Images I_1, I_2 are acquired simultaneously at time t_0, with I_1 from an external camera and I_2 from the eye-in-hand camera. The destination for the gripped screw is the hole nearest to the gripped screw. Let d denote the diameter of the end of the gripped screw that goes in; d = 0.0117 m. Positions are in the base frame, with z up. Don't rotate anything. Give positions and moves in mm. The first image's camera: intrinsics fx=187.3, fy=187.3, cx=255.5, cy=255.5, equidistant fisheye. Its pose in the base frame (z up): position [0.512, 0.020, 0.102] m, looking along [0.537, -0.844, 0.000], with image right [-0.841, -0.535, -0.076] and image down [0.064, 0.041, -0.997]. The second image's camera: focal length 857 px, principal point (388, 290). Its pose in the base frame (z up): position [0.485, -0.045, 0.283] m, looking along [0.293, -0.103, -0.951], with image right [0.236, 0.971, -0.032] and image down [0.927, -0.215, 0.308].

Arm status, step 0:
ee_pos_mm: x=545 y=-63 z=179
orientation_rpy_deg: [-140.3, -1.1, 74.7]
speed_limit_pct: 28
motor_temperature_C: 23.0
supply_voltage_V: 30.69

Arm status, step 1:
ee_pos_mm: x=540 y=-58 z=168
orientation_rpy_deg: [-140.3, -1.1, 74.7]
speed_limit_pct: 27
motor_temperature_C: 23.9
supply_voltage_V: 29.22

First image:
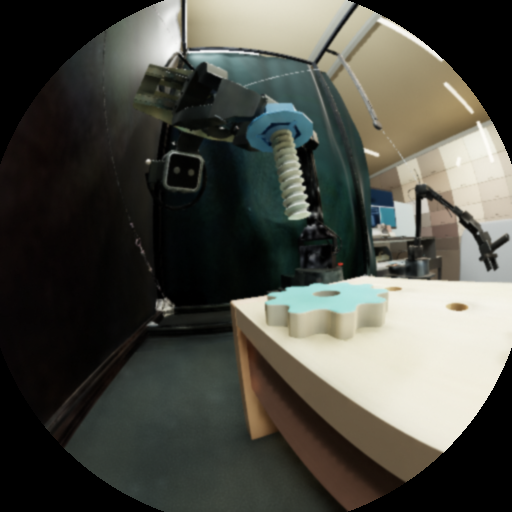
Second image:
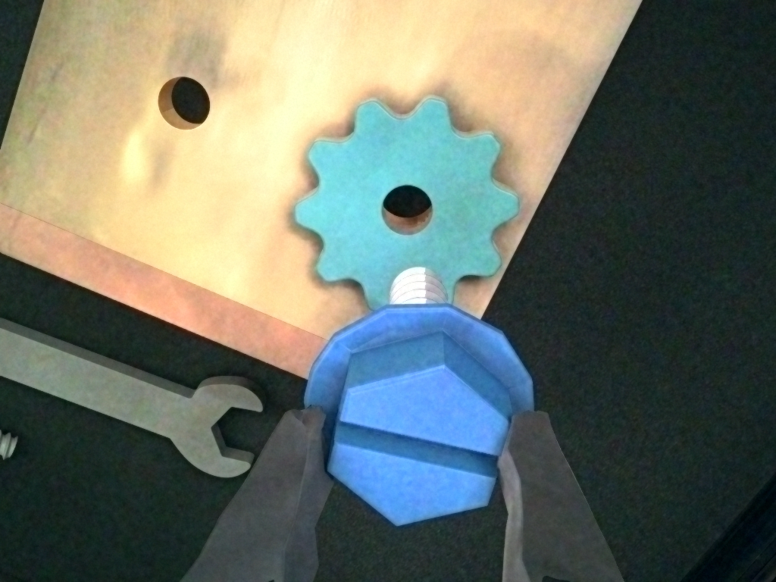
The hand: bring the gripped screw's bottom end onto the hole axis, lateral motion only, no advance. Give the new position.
x=531 y=-58 z=168
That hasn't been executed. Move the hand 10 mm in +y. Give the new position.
x=540 y=-48 z=168
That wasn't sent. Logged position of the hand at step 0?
x=545 y=-63 z=179
